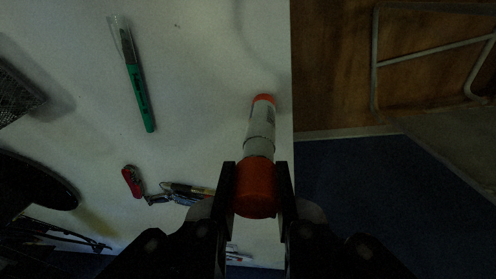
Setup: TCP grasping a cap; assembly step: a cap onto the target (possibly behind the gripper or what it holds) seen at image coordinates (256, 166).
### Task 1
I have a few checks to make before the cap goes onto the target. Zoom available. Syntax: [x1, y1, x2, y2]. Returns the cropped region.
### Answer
[220, 120, 330, 230]
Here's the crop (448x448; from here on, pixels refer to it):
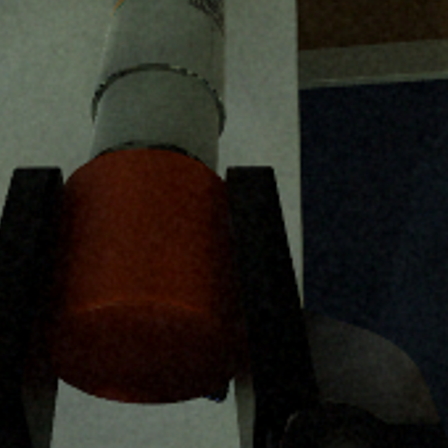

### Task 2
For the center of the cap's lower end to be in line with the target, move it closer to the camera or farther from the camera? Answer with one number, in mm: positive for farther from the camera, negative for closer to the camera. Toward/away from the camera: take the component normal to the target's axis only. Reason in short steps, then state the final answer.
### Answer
Leading end at (145, 208), target at (149, 189)
Gap along the axis ≈ 12.1 mm
Pushed straight on, it lands at (151, 153)
Its miss has a component of 35.1 px closer to the camera
Scale that way ≈ 3.98 px/mm
Offset = 35.1 / 3.98 = 8.8 mm
=> 8.8

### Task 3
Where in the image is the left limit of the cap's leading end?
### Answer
(59, 202)

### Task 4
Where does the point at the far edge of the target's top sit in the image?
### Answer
(144, 231)

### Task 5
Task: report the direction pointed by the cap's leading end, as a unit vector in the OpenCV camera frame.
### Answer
[0.06, -0.65, 0.76]

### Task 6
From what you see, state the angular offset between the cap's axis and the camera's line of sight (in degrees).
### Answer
51

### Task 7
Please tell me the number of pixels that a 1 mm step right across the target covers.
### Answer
5.6

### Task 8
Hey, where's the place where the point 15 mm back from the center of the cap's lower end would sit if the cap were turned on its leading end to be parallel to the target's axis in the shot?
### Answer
(136, 289)
